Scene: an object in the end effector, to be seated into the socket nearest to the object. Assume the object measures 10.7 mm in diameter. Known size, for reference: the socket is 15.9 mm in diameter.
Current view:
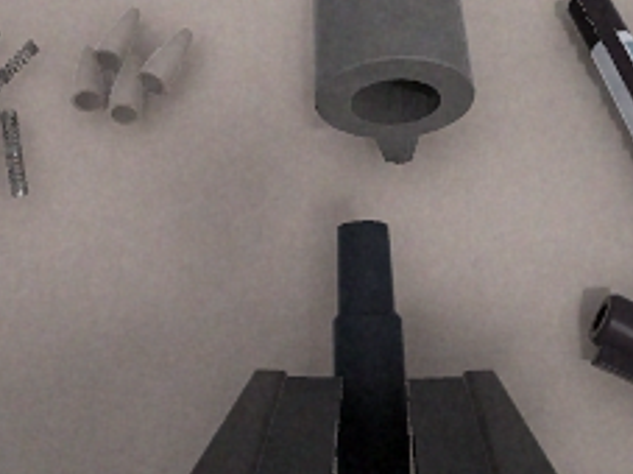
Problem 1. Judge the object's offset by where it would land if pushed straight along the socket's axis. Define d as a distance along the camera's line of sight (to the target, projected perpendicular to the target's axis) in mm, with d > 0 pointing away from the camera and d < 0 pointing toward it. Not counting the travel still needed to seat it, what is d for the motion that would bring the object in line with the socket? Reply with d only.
6

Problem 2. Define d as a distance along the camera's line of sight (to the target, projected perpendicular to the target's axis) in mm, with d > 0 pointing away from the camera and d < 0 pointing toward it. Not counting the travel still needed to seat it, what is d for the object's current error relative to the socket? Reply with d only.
-6

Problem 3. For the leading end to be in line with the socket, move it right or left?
Right

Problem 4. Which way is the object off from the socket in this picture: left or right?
left

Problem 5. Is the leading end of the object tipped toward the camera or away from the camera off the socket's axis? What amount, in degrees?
Toward, 3 degrees

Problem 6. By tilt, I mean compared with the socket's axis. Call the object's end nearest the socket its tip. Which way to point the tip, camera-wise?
Away from the camera.

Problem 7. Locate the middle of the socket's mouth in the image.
(395, 103)

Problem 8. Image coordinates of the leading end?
(362, 227)

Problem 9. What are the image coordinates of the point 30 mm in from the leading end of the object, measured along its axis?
(371, 429)

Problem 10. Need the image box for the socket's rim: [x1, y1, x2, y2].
[349, 78, 440, 124]

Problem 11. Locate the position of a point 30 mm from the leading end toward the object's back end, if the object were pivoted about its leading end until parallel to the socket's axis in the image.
(370, 429)

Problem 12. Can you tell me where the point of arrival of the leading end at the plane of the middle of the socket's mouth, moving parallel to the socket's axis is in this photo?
(356, 87)

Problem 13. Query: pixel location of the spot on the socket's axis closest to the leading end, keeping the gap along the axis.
(404, 237)
